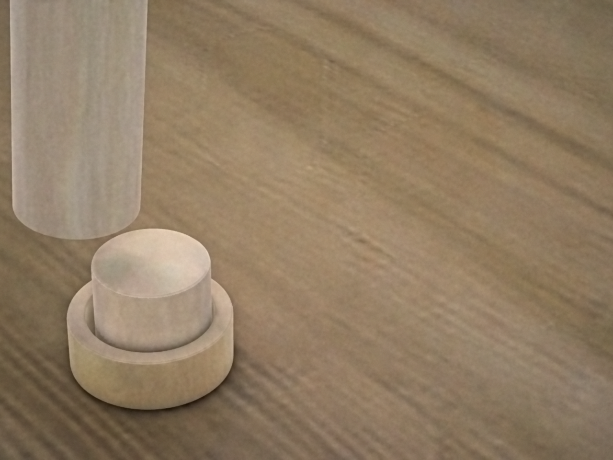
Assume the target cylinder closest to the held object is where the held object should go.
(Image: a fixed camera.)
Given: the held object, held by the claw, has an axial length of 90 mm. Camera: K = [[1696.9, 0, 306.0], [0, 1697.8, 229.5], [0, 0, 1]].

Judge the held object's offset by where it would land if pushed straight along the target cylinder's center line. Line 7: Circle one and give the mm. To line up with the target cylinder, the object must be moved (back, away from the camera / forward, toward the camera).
Back, away from the camera, 2.0 mm
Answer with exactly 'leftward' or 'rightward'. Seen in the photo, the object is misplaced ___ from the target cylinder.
leftward
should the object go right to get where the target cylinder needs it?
yes
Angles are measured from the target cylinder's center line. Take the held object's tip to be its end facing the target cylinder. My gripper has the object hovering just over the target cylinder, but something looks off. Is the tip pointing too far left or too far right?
Too far left.
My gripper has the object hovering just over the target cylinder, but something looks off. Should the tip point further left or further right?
Further right.
